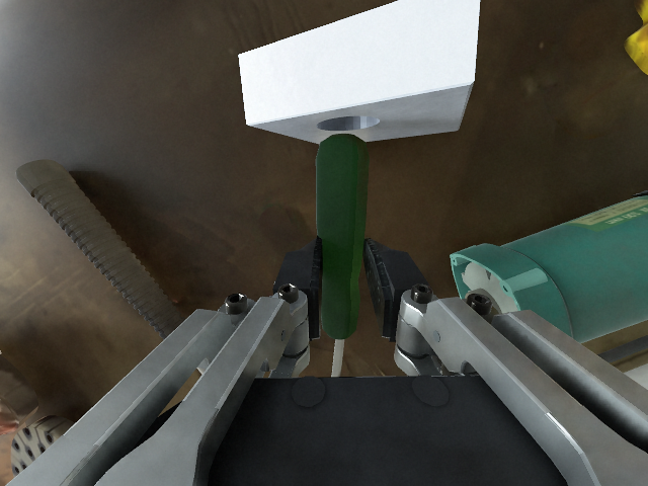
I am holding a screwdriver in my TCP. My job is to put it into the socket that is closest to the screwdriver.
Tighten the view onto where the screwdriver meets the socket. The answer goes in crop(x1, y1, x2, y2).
crop(200, 80, 470, 350)
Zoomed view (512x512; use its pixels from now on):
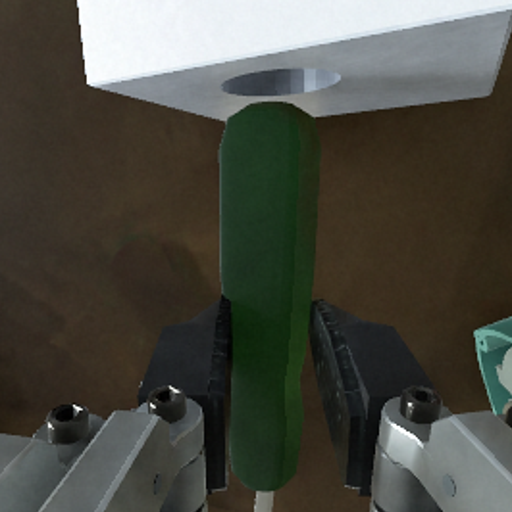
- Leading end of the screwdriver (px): [272, 106]
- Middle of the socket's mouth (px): [279, 84]
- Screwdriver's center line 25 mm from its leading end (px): [267, 212]
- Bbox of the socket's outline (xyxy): [219, 68, 340, 96]
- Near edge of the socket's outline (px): [279, 68]
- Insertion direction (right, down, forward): [-0.05, -0.97, -0.23]
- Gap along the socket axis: 4.8 mm
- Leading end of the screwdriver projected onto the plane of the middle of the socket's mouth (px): [271, 85]
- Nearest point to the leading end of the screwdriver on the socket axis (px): [280, 105]
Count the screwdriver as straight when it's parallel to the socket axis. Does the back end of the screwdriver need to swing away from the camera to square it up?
Yes
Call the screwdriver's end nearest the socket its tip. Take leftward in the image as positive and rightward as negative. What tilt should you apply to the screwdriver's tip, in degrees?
4.5°
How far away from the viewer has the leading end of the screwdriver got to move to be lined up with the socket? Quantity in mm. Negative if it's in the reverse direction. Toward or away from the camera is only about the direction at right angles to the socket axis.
-0.5
